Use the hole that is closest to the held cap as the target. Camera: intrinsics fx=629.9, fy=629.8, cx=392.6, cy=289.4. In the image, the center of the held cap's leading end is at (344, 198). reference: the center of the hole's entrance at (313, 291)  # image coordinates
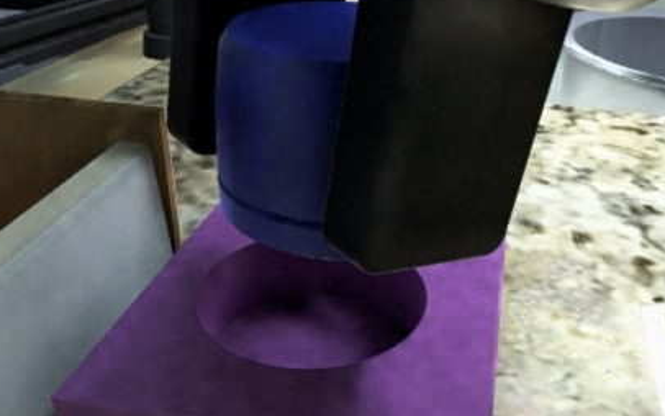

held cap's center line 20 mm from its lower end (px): (344, 41)
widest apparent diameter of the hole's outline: 231 px
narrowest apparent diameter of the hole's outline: 135 px
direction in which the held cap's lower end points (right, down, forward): [-0.04, 0.80, 0.60]
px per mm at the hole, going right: 7.0
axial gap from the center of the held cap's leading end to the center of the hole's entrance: 15 mm
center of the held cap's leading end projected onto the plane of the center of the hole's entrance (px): (344, 289)
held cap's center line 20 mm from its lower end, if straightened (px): (344, 41)
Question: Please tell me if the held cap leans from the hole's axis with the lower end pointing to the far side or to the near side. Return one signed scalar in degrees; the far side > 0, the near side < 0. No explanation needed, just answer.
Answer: 0.4
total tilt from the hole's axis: 0.5°
